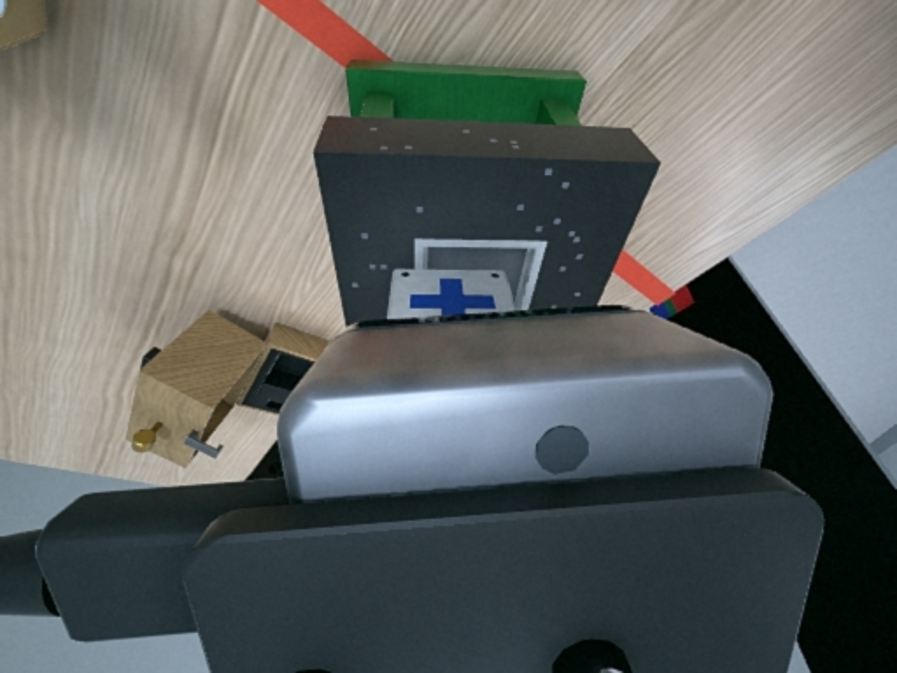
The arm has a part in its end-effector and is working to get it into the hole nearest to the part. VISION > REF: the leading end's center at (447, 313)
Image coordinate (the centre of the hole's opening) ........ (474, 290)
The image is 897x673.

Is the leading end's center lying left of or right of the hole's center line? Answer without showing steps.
Left

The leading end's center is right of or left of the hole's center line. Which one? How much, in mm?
Left, 13.8 mm

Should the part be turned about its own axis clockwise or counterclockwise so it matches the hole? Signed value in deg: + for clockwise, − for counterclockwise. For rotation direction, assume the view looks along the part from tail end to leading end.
0.7

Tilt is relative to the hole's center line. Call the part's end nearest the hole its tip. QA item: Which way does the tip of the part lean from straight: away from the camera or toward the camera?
The tip leans 6.8° away from the camera.

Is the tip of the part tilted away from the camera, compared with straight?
Yes
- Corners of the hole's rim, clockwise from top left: (423, 247), (536, 248), (516, 326), (422, 326)
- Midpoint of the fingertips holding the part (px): (451, 330)
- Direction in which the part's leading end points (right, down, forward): [-0.04, -0.66, 0.75]
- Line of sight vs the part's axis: 37.8°
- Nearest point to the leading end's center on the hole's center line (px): (477, 311)
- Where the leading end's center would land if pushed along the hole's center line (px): (446, 292)
